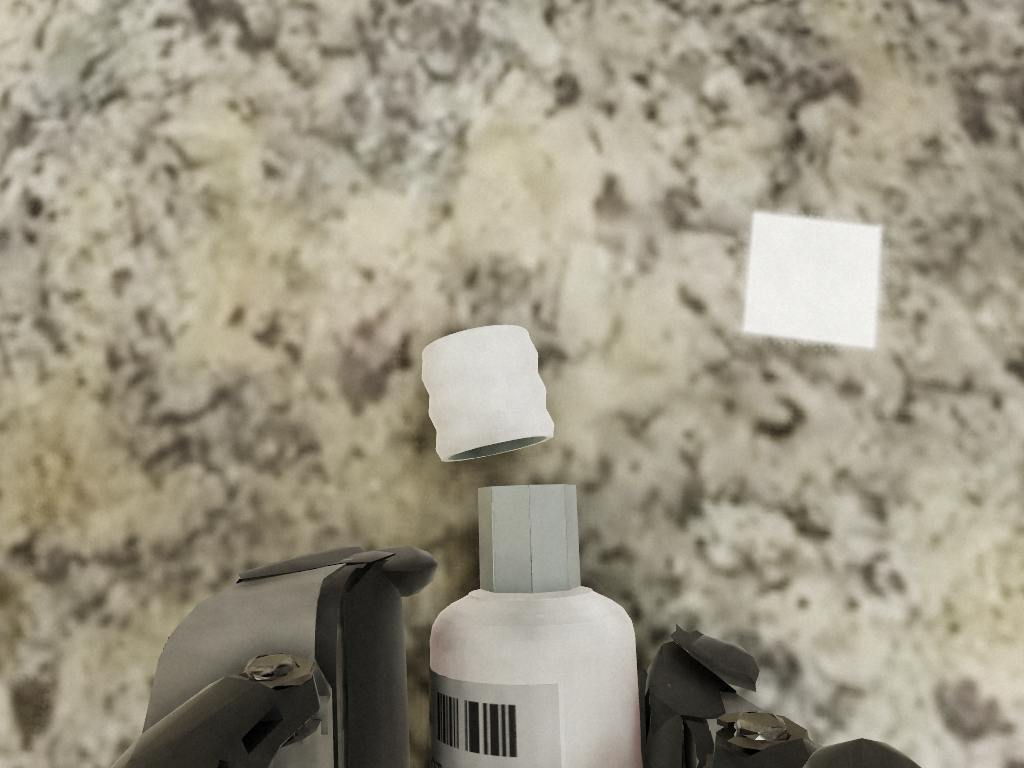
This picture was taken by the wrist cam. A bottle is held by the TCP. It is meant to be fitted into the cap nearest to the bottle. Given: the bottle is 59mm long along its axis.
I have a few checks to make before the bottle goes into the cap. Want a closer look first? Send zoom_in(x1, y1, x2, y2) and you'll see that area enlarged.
zoom_in(290, 298, 760, 768)
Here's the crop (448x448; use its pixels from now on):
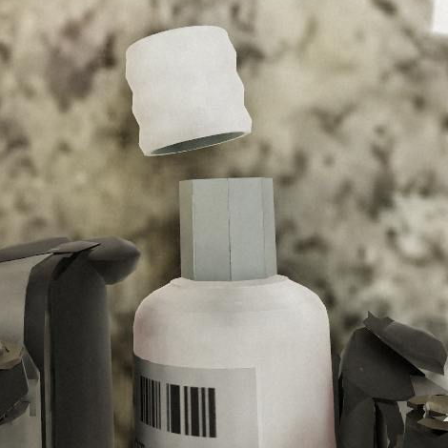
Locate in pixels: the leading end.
(225, 179)
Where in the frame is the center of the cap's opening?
(197, 143)
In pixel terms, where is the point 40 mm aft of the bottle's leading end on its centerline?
(234, 428)
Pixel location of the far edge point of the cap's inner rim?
(199, 147)
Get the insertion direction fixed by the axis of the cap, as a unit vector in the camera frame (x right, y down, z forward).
[-0.21, -0.96, 0.19]
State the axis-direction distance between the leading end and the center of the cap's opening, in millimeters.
8 mm
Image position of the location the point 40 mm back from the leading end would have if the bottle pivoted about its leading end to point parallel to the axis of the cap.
(278, 423)
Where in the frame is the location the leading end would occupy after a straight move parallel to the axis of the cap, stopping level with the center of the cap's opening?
(216, 137)
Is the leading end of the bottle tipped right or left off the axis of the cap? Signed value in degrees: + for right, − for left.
+10
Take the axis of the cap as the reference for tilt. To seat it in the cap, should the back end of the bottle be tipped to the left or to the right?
right
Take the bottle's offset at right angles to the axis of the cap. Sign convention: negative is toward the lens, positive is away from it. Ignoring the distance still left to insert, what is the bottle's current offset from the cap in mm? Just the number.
-4
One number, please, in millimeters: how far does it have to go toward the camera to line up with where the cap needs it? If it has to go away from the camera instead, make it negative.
-4 mm
